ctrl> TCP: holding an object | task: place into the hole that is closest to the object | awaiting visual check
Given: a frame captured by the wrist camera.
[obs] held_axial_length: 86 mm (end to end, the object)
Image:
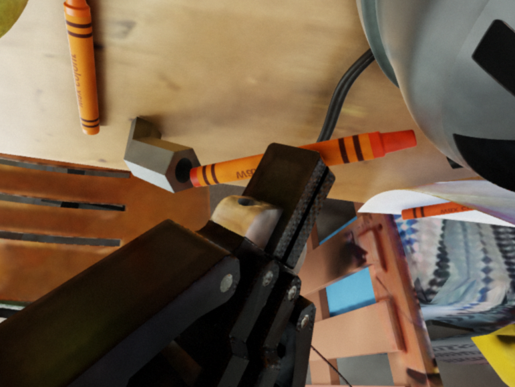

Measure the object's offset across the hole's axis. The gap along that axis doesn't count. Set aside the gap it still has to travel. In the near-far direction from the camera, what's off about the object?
It's too far from the camera.
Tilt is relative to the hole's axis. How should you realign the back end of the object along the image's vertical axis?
Tilt it down
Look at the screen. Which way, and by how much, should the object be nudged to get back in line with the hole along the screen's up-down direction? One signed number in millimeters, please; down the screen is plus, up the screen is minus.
-1.6 mm
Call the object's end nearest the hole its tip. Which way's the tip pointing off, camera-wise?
Toward the camera.
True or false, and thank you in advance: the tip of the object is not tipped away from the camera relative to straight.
True
